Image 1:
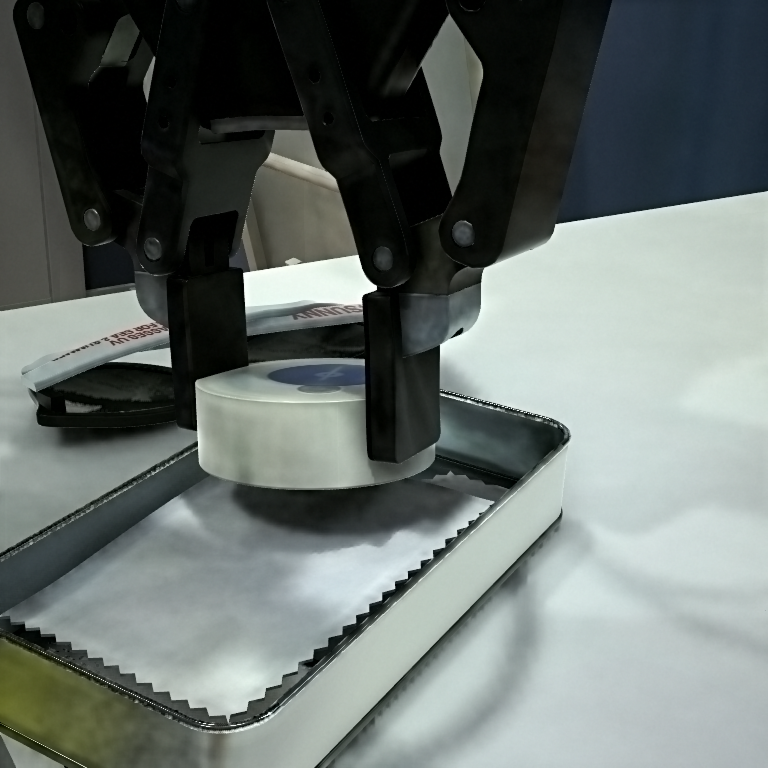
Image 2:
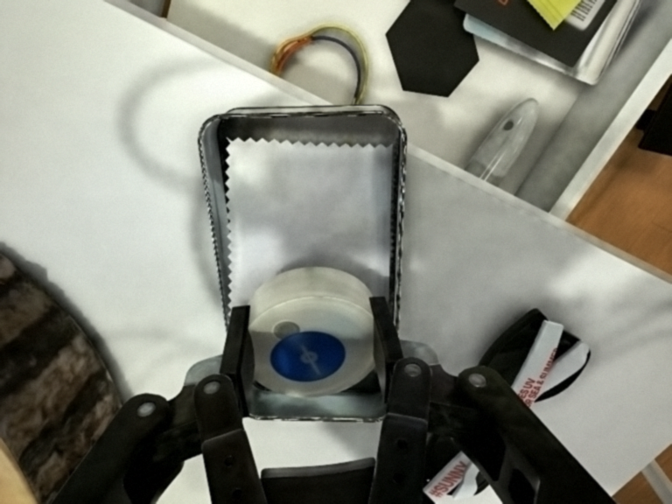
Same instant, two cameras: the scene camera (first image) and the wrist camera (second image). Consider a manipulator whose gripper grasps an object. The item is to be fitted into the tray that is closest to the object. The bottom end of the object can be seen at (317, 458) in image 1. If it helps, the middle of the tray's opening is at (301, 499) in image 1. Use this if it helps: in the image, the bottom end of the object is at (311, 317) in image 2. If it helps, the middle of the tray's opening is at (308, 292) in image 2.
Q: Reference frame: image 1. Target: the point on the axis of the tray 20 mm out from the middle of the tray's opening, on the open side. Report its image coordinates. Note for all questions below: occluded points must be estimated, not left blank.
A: (301, 422)

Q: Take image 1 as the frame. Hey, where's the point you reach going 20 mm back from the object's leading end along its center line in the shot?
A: (315, 376)

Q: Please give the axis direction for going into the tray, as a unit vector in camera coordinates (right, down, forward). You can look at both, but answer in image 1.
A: [-0.03, 0.92, 0.40]

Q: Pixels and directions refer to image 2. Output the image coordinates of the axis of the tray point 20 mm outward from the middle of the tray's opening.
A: (303, 317)

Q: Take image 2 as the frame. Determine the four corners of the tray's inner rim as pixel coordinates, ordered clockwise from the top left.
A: (197, 117), (404, 114), (391, 421), (241, 417)

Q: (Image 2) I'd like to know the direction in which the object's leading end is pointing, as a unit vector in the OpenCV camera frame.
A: [-0.10, -0.55, 0.83]

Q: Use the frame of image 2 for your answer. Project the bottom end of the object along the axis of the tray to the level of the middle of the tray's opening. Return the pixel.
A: (313, 309)

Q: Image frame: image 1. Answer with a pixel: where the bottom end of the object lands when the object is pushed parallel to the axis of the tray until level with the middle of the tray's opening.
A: (317, 482)

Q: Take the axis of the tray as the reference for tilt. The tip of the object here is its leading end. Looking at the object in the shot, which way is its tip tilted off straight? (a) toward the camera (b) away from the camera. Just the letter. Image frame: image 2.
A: a

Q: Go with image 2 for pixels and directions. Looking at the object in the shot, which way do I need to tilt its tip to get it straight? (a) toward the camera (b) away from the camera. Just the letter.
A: b

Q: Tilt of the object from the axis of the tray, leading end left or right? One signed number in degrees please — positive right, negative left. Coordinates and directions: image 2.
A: -11

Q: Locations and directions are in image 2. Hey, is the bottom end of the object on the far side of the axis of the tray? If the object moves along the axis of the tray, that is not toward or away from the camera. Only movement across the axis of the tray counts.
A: Yes

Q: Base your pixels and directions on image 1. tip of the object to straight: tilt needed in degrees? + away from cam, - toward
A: +13°

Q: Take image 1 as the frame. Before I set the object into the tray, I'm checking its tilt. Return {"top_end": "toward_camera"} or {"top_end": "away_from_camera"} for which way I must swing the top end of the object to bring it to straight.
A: {"top_end": "toward_camera"}

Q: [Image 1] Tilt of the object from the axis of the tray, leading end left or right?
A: Right

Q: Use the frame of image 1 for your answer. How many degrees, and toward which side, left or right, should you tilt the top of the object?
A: 2 degrees, right
